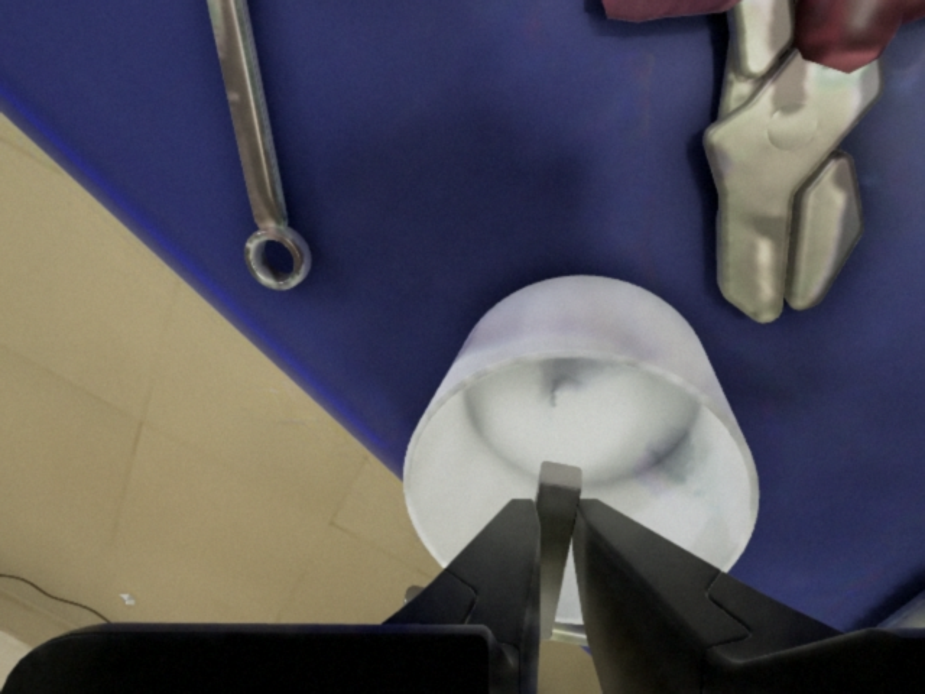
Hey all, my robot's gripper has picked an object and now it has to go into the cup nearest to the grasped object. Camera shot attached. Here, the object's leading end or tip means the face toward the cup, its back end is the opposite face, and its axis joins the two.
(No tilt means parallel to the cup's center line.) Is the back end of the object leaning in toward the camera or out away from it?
toward

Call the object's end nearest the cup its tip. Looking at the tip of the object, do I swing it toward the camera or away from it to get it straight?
Toward

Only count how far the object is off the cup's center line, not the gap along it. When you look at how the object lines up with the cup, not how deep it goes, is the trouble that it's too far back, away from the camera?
Yes

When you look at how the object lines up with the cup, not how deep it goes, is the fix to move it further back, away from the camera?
No

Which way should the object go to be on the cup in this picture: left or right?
right

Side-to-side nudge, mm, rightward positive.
3.5 mm

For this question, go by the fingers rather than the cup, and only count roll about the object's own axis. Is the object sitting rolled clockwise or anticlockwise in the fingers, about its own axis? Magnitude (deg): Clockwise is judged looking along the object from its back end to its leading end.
clockwise, 8°
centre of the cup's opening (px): (569, 504)
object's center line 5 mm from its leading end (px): (545, 557)
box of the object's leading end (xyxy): [516, 458, 582, 612]
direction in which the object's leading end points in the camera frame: [0.19, -0.35, 0.92]
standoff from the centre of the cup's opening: 8.8 mm
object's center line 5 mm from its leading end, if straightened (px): (545, 560)
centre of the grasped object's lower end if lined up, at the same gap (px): (567, 537)
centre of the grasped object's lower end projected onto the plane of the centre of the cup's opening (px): (550, 506)
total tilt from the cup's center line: 6°
